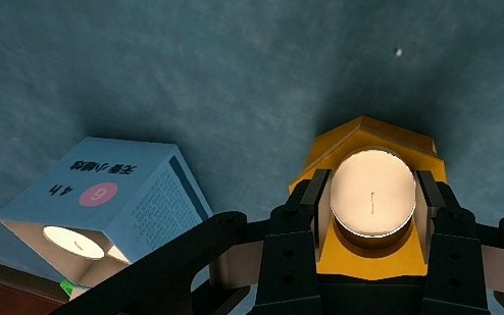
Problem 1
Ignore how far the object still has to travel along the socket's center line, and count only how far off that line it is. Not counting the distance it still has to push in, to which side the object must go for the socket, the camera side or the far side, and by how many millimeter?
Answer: To the far side, 17.3 mm.
